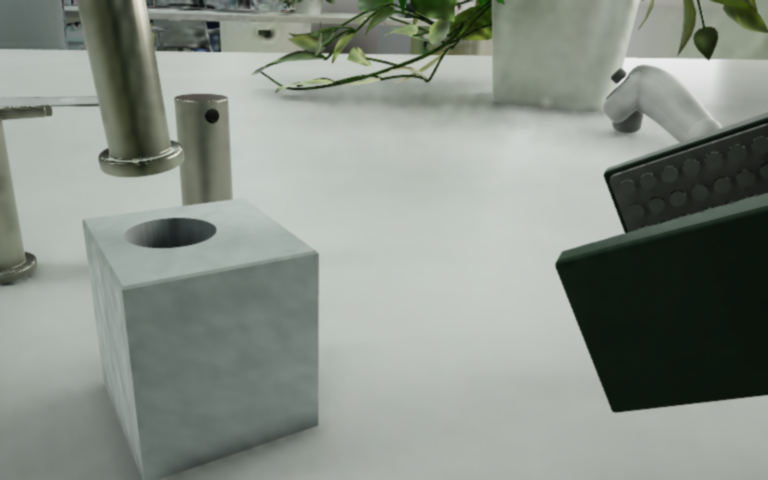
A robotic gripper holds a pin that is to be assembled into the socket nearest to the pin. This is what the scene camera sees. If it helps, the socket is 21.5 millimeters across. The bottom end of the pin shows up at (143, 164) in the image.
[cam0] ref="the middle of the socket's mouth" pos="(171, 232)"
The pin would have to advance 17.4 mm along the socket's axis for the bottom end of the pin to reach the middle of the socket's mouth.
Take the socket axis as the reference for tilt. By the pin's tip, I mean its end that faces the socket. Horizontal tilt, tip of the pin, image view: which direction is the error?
Right

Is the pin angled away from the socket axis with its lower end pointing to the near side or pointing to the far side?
Far side

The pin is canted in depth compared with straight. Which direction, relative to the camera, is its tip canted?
Away from the camera

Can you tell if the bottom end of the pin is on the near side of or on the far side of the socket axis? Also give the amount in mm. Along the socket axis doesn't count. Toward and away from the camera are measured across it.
Near side, 1.4 mm

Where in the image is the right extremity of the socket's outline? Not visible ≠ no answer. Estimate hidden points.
(216, 228)

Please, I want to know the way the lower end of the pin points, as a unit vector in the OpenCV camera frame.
[0.02, 0.90, 0.43]

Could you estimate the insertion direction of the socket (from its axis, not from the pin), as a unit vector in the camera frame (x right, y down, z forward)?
[-0.04, 0.94, 0.35]

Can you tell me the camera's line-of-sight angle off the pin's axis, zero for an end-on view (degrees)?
73°

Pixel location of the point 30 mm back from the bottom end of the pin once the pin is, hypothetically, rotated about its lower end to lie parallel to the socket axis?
(130, 27)

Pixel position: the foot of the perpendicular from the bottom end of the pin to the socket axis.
(165, 162)

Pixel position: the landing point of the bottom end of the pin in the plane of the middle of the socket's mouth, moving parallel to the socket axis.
(150, 235)
